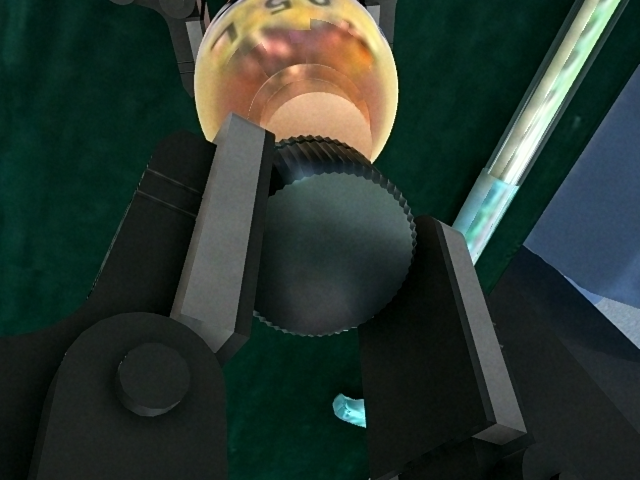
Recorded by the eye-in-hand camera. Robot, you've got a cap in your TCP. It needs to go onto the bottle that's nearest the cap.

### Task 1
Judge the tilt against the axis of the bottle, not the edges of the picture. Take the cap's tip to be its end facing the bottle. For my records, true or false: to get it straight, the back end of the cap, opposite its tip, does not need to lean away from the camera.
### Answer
False
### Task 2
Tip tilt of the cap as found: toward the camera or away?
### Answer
As found, the tip is tilted 3° away from the camera.
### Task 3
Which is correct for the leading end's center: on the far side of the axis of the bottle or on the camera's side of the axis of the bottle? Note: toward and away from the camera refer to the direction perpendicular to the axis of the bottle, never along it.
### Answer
far side
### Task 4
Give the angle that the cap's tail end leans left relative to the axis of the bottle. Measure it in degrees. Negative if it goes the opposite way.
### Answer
-6
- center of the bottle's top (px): [317, 149]
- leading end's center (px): [306, 218]
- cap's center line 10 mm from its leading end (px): [318, 240]
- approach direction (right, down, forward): [-0.13, -0.47, 0.87]
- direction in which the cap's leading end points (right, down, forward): [-0.22, -0.40, 0.89]
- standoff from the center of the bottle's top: 25.4 mm
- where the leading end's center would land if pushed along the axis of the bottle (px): [294, 169]
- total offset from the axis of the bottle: 6.7 mm
